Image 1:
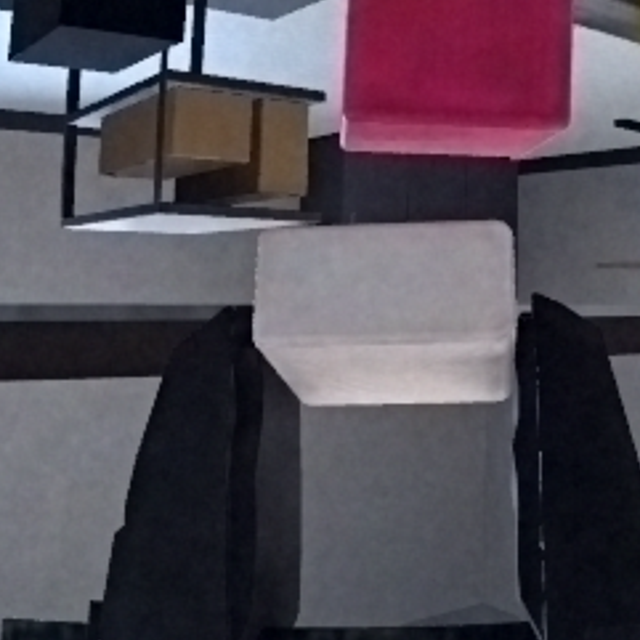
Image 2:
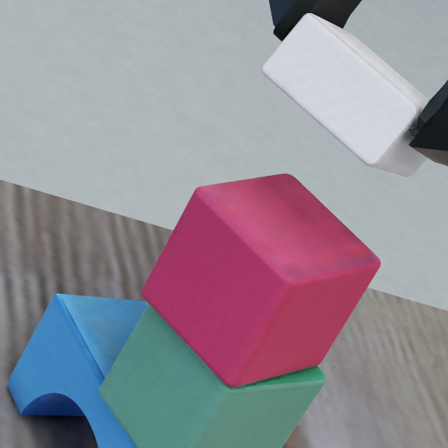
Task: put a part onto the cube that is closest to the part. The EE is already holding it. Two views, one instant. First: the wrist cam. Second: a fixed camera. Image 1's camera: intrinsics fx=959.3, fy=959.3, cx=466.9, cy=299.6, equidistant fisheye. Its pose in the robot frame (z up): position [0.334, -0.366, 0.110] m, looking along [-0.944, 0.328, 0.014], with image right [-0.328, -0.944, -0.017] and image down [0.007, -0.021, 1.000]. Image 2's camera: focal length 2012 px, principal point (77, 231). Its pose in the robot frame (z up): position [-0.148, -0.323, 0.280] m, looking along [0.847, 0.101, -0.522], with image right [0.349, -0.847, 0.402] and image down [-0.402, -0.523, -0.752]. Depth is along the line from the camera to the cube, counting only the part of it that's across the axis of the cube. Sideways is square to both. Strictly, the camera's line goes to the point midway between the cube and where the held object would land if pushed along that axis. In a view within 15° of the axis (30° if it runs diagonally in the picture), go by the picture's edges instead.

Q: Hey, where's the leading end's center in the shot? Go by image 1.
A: (395, 266)
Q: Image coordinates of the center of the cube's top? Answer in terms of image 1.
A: (445, 141)
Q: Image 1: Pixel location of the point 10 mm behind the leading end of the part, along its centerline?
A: (394, 338)
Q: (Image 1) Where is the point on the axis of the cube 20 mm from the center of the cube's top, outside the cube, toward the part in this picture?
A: (443, 282)
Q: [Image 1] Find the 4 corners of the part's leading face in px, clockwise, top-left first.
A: (257, 225), (511, 216), (510, 300), (303, 306)
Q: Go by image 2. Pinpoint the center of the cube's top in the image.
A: (292, 223)
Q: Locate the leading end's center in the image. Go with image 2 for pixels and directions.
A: (334, 126)
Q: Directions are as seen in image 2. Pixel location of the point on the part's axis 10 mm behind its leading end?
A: (366, 87)
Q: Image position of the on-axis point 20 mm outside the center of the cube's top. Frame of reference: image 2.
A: (339, 145)
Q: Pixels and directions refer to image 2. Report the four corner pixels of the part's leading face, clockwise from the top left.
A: (256, 69), (300, 86), (408, 181), (371, 170)
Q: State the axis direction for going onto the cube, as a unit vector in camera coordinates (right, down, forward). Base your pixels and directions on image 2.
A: [-0.40, 0.75, 0.52]
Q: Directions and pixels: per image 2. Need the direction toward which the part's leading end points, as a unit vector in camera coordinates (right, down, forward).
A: [-0.61, 0.76, 0.23]
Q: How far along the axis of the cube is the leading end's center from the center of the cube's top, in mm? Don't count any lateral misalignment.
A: 18.0 mm
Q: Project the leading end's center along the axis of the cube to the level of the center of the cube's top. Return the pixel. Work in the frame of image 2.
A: (292, 195)
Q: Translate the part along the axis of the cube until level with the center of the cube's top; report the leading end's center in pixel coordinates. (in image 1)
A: (398, 131)
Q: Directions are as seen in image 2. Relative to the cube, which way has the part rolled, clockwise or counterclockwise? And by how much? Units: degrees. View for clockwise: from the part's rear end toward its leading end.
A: counterclockwise, 10°
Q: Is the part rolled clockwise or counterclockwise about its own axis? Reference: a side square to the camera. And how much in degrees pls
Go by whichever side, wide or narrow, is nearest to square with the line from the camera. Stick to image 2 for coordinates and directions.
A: clockwise, 16°
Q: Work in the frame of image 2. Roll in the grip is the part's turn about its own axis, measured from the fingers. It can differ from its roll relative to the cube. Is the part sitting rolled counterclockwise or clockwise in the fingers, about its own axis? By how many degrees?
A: counterclockwise, 1°
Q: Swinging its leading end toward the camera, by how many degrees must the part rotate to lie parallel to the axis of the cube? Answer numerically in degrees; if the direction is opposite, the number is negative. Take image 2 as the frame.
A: -19
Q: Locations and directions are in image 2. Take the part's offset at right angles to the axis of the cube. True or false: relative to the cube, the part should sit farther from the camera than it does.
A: False
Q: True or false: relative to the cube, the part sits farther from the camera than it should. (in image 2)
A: True
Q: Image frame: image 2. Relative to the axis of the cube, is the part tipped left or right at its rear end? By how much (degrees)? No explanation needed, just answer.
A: right, 9°
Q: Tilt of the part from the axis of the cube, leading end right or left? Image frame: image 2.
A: left
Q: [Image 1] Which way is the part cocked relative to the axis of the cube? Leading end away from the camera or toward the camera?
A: away
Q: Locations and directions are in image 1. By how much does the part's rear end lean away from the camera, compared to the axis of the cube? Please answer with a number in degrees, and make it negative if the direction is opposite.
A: -21
